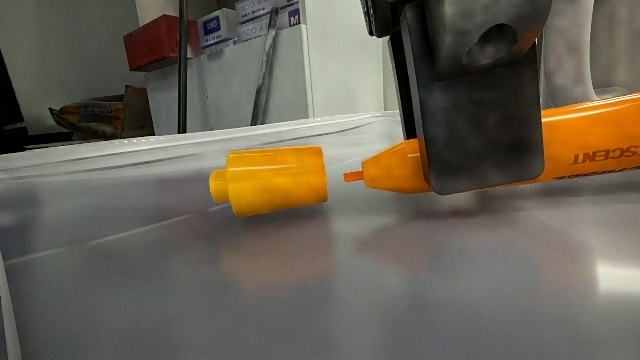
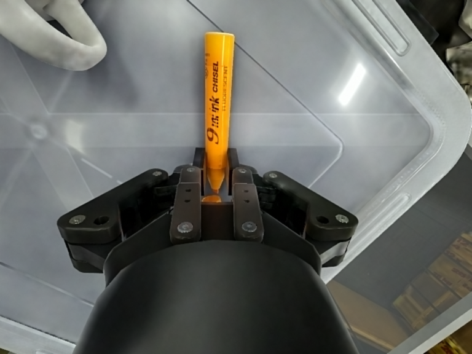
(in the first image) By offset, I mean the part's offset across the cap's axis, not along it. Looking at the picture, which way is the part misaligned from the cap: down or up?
Down
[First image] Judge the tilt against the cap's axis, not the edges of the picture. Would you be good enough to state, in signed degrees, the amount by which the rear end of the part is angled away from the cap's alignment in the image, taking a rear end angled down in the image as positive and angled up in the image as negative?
-2°
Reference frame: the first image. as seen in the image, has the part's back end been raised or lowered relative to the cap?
it's been raised.
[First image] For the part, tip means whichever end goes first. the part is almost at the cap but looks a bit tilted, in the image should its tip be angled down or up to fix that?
its tip should be angled up.
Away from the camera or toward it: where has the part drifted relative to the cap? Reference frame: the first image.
Toward it
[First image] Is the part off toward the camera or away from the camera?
toward the camera
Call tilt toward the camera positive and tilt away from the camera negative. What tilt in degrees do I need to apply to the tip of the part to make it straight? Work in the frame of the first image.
+12°
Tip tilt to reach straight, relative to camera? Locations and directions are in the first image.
12° toward the camera.
